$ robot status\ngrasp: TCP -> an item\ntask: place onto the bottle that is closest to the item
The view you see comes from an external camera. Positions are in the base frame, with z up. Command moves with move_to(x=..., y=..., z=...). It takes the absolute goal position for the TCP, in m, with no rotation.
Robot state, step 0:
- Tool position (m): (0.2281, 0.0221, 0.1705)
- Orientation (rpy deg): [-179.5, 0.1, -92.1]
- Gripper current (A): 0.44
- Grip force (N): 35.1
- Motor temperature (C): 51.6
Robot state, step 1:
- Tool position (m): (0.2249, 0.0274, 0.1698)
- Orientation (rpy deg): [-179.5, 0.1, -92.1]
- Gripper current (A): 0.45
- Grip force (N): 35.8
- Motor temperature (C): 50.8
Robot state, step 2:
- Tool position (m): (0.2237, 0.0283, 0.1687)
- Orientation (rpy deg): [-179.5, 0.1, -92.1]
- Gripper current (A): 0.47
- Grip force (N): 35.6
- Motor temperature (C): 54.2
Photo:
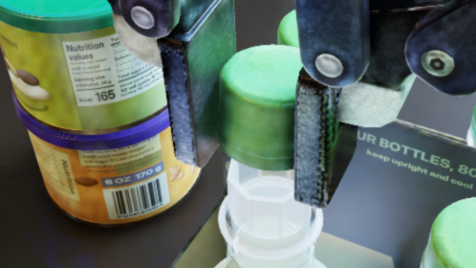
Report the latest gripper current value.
0.47 A

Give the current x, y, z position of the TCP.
(0.2237, 0.0283, 0.1687)

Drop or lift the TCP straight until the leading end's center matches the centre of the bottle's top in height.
move_to(x=0.2237, y=0.0283, z=0.1601)

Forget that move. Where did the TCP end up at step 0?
(0.2281, 0.0221, 0.1705)
